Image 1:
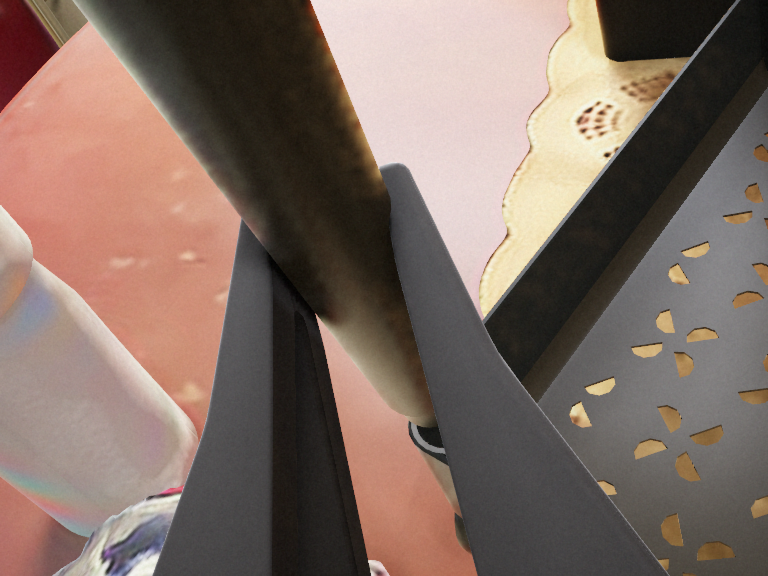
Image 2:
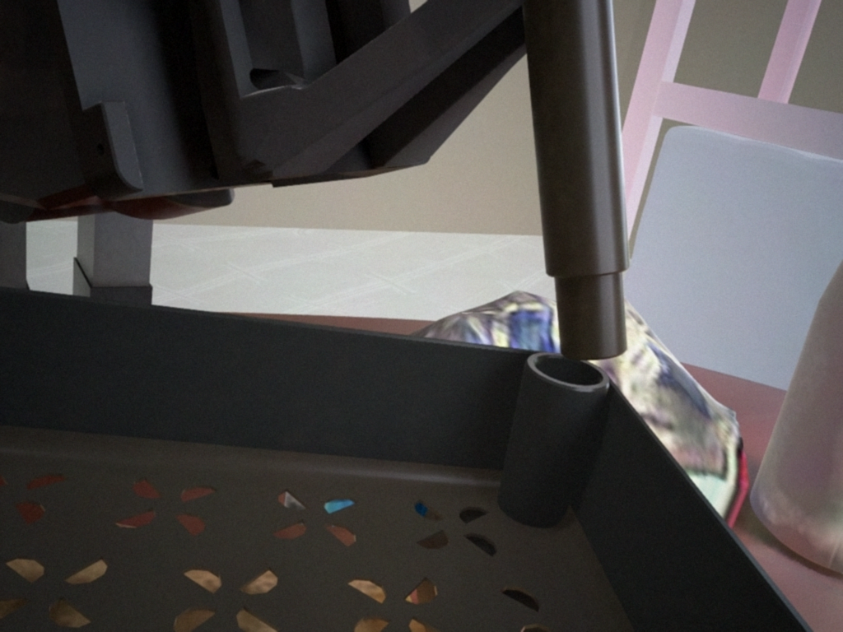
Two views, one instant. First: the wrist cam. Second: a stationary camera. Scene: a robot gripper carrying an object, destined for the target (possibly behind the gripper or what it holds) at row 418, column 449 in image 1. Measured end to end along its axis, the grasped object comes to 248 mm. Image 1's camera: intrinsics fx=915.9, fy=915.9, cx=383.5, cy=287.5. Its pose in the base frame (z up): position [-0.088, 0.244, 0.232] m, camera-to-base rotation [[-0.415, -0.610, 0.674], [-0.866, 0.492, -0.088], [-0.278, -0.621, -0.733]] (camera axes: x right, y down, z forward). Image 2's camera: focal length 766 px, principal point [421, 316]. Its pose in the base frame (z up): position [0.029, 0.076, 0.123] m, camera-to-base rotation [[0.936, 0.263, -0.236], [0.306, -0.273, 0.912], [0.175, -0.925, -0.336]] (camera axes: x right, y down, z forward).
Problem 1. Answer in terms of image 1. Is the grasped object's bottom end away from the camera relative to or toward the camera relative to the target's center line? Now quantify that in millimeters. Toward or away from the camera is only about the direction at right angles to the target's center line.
3.9 mm away
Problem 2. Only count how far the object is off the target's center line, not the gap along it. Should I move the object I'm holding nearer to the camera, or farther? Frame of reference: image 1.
I should move it nearer.
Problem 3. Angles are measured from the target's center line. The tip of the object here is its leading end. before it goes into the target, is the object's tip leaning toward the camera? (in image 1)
no
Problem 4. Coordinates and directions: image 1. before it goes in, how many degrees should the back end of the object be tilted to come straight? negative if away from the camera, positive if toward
-19°
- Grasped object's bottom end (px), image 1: [429, 397]
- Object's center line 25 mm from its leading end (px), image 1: [411, 364]
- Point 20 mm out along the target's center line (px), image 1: [426, 367]
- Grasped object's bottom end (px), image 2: [593, 352]
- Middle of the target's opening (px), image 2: [568, 369]
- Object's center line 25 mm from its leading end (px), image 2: [584, 232]
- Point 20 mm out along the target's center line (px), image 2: [592, 279]
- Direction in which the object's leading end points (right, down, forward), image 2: [0.12, 0.98, 0.18]
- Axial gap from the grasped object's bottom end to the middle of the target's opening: 4.7 mm
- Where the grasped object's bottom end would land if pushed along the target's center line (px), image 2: [588, 373]
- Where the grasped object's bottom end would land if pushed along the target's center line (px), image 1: [435, 408]
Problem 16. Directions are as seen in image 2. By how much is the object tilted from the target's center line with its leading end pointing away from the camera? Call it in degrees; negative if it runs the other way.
-5
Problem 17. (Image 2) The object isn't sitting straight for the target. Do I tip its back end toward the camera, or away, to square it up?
Toward
